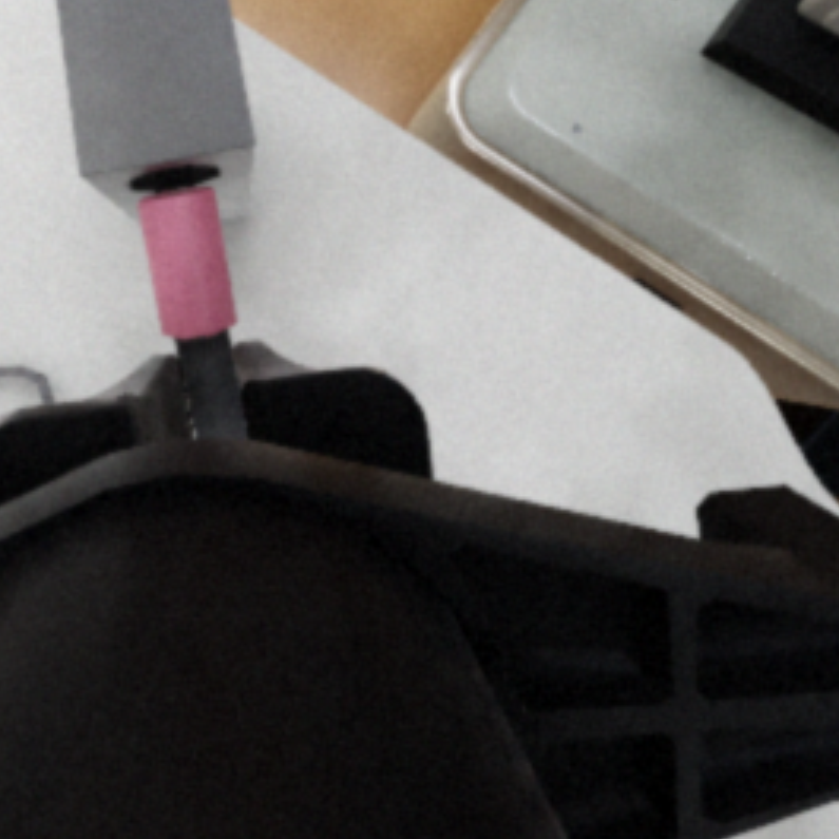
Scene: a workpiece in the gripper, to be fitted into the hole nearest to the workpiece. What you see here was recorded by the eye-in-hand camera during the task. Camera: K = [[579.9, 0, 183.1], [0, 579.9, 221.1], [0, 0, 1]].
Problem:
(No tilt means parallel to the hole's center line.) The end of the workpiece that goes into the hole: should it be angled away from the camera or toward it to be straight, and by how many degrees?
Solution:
Away from the camera, 16°

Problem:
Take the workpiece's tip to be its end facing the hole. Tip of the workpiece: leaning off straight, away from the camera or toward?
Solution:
Toward
